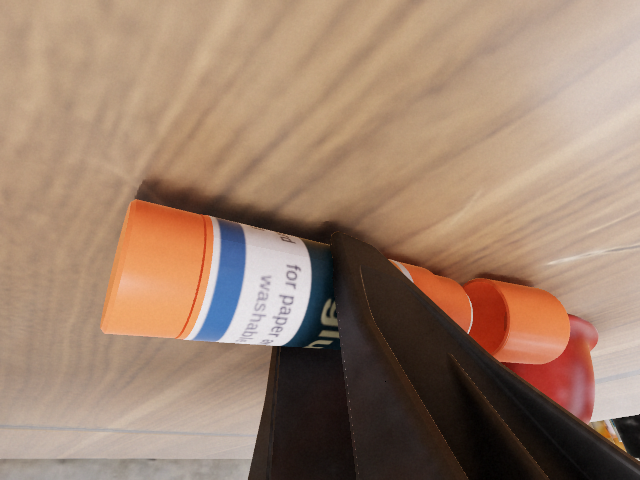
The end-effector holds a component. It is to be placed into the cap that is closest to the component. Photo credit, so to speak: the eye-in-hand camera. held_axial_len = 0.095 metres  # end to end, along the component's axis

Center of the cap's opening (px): x=476, y=317
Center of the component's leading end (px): x=446, y=314
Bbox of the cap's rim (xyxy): [451, 281, 507, 356]
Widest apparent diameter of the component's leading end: 66 px
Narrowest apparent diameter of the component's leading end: 53 px
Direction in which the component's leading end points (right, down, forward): [0.84, 0.21, 0.50]
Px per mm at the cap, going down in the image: 3.1
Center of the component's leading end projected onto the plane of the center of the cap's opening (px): x=470, y=317
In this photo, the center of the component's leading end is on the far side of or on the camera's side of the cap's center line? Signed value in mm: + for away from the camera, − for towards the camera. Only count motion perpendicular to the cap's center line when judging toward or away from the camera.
2.7
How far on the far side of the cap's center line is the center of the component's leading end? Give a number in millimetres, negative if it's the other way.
2.7
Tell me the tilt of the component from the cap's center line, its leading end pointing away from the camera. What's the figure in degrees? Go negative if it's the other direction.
11
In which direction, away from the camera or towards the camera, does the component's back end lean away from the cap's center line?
Towards
